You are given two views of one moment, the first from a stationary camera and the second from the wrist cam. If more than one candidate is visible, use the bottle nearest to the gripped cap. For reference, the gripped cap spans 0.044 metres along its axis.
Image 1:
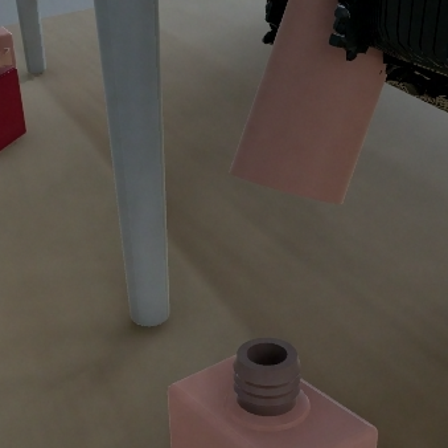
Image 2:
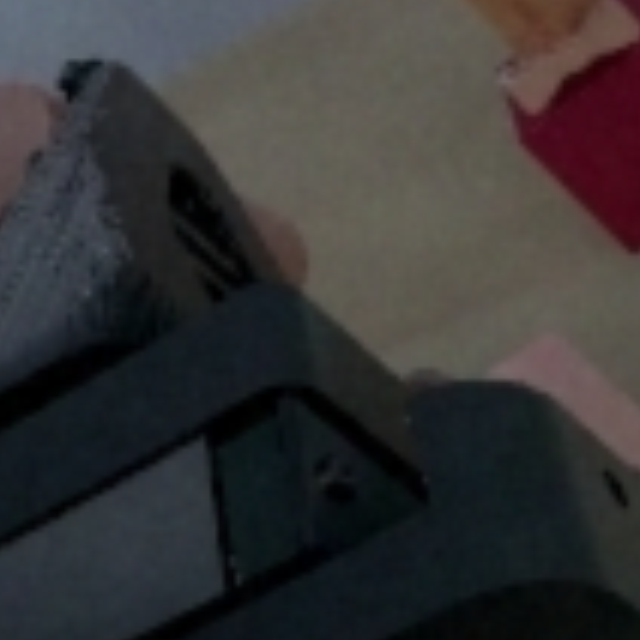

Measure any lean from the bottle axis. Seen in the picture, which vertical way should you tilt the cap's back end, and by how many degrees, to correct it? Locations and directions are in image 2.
Up, 8.7°
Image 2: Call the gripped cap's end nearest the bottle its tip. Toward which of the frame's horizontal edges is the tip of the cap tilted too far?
Toward the top edge
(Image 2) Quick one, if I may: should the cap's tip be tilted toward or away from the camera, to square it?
Toward
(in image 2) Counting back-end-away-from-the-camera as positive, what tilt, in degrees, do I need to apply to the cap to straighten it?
25.1 degrees
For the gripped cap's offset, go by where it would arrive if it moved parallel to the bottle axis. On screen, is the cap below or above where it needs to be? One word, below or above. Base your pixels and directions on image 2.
below
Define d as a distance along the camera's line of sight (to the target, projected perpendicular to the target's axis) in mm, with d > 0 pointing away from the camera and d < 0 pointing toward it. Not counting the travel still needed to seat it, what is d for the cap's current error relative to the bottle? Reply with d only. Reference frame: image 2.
-1.7
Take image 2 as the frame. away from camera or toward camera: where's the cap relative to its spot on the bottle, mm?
toward camera, 1.7 mm
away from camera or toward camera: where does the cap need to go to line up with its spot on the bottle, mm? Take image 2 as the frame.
away from camera, 1.7 mm
